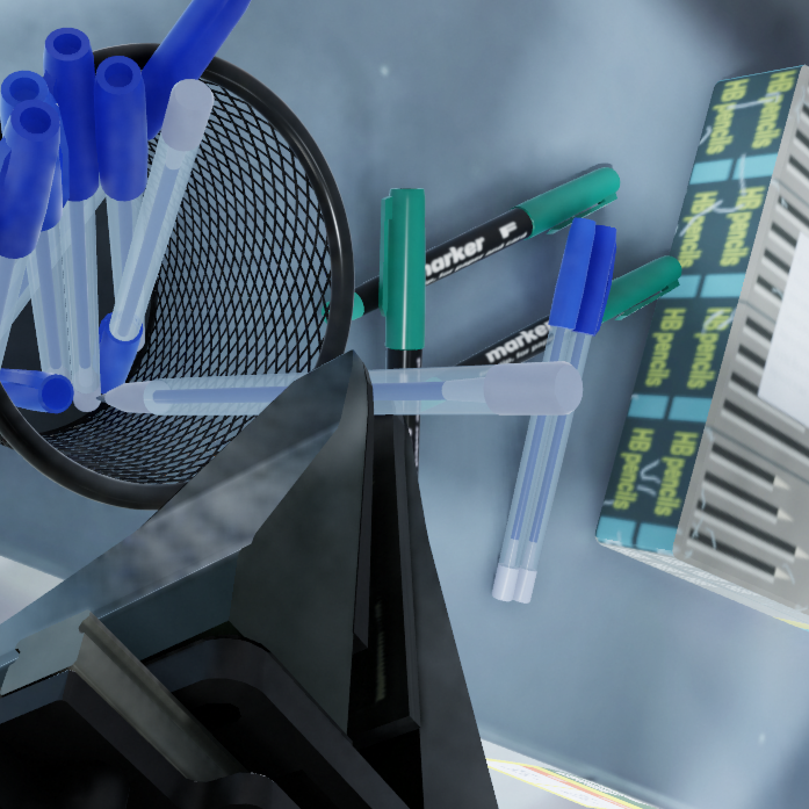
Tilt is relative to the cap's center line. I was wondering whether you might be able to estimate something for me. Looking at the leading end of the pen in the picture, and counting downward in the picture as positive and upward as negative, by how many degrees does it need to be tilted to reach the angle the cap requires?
-5°

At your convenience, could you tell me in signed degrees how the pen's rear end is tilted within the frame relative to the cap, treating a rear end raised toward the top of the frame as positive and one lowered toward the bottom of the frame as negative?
+5°

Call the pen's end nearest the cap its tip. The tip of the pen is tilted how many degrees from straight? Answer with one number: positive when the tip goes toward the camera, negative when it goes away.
+3°

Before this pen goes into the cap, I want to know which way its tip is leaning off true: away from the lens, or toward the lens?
Toward the lens

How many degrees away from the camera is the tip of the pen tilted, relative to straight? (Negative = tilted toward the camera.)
-3°

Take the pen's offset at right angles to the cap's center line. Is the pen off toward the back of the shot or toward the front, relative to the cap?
Toward the back

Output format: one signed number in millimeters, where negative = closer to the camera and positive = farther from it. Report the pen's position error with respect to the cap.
3.2

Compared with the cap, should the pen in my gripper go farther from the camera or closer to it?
It should go closer to the camera.
